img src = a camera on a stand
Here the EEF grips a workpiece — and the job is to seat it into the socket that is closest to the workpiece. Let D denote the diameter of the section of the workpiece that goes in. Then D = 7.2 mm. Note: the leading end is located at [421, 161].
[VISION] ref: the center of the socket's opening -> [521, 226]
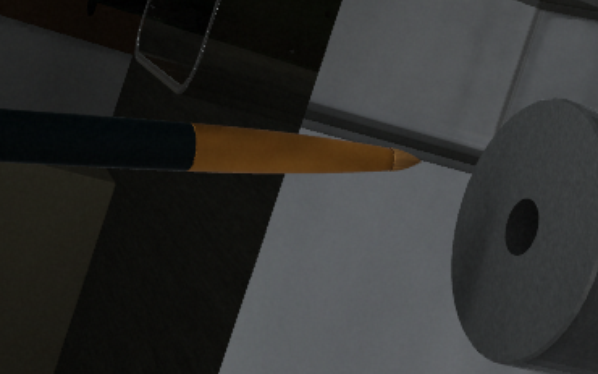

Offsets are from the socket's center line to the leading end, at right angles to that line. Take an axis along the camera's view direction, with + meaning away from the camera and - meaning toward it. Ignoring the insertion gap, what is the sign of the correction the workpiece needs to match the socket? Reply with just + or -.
-
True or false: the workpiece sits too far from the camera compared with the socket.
True
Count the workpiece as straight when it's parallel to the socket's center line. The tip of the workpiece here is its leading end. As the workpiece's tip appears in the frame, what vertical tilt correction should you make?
Tip tilted down
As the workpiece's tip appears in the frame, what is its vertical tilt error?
Tip tilted up
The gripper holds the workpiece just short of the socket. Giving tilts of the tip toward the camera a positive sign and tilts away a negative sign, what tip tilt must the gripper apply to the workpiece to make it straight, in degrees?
+6°
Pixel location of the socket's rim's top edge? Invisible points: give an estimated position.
[529, 198]
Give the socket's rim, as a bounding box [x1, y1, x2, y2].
[505, 198, 538, 255]
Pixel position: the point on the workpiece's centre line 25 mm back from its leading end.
[289, 153]
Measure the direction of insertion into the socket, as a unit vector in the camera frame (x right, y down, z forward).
[0.88, 0.28, 0.38]
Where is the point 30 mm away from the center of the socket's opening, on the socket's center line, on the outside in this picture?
[369, 184]
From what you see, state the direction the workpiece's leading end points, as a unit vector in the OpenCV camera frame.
[0.88, 0.09, 0.47]
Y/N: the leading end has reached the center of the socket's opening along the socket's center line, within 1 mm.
no
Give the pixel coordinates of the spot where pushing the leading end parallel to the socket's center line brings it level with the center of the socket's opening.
[514, 188]
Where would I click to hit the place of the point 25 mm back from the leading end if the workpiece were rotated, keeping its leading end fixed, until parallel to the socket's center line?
[289, 122]
